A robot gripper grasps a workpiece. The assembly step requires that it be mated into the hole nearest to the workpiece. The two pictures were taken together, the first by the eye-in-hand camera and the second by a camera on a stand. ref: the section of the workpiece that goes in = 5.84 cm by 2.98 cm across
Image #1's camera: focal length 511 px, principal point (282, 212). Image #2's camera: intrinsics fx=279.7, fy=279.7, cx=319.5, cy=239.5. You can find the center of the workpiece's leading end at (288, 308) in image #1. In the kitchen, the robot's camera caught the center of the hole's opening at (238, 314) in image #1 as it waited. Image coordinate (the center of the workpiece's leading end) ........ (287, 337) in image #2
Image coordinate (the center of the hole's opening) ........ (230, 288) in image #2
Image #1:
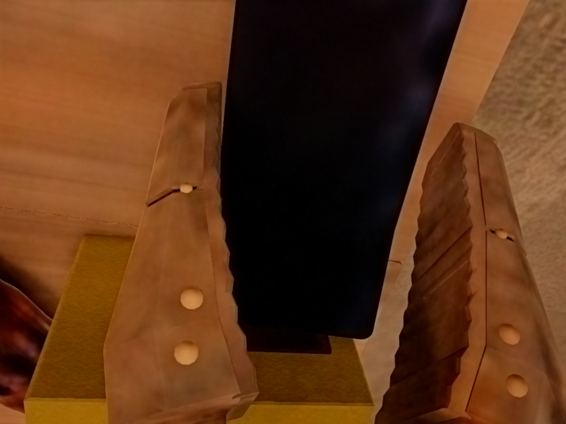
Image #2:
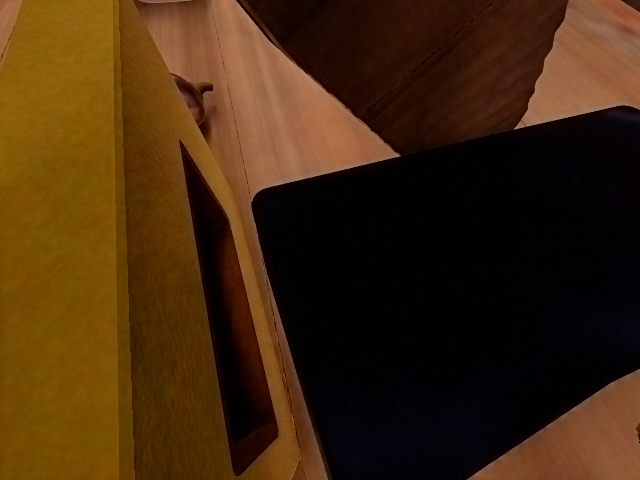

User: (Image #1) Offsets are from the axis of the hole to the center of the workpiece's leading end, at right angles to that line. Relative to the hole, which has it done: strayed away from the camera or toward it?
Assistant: toward
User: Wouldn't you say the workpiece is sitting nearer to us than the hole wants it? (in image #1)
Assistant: Yes
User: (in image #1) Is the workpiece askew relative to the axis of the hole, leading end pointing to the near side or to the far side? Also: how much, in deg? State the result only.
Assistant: 7° to the near side
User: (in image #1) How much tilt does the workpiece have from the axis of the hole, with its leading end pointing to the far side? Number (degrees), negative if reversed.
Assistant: -7
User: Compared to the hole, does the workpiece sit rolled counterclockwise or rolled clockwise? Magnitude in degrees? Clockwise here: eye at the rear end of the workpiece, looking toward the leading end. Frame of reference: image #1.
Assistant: 8° clockwise
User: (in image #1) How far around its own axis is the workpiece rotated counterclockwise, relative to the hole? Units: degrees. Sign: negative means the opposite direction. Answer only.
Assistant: -8
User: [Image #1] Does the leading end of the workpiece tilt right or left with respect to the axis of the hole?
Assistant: Right
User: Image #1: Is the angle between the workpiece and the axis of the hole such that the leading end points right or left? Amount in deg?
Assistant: 2° right
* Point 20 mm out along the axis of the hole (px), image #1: (245, 274)
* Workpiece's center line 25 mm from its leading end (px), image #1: (300, 249)
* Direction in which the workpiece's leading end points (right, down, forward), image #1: [-0.16, 0.90, 0.41]
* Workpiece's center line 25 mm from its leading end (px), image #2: (394, 299)
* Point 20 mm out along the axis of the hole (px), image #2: (306, 263)
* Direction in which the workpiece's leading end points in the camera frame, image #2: [-0.94, 0.26, -0.23]
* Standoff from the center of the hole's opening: 10.9 mm
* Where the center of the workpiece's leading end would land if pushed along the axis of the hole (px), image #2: (235, 356)
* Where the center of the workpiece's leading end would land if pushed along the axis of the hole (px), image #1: (283, 329)
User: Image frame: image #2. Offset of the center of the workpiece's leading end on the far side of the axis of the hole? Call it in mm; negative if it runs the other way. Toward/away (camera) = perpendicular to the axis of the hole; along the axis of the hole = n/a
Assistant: -11.7
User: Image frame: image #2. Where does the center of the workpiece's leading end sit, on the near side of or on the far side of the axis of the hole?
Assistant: Near side
